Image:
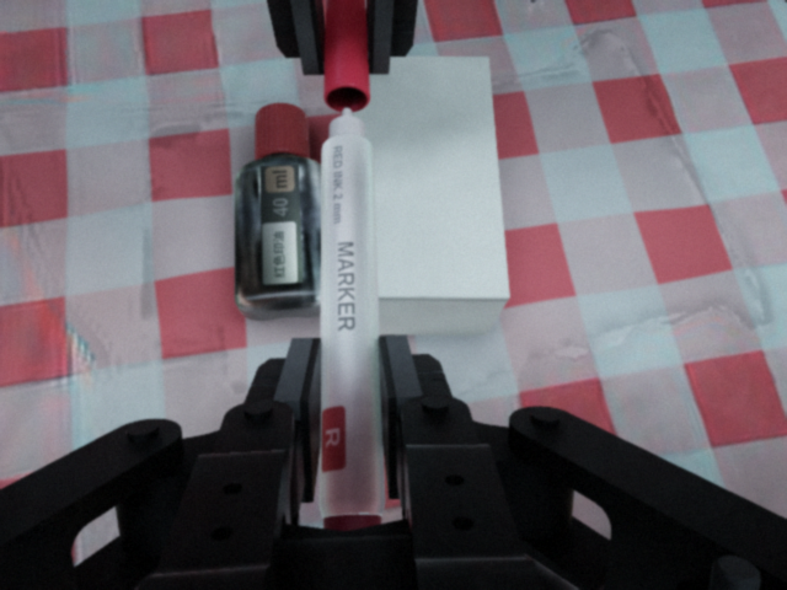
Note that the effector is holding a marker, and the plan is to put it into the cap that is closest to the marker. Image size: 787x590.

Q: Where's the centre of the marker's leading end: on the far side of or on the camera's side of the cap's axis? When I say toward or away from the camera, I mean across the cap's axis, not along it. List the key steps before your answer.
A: Leading end at (347, 108), cap at (347, 99)
Gap along the axis ≈ 4.6 mm
Pushed straight in, it lands at (346, 95)
Its miss has a component of 4.4 px towards the camera
Scale that way ≈ 2.08 px/mm
Offset = 4.4 / 2.08 = 2.1 mm
Answer: camera's side
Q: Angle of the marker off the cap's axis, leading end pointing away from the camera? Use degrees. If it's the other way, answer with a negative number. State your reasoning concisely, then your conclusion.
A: Leading end at (347, 108)
50 mm back along its center line: (348, 259)
If it were straight, that would be at (348, 266)
The difference has a component of 6.0 px towards the camera
At about 1.43 px/mm, that's 6.0 / 1.43 = 4.2 mm
Its tail end leans asin(4.2 / 50) = 5° that way, so its leading end points away from the camera
Answer: 5
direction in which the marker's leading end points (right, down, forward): [-0.04, -0.91, 0.41]
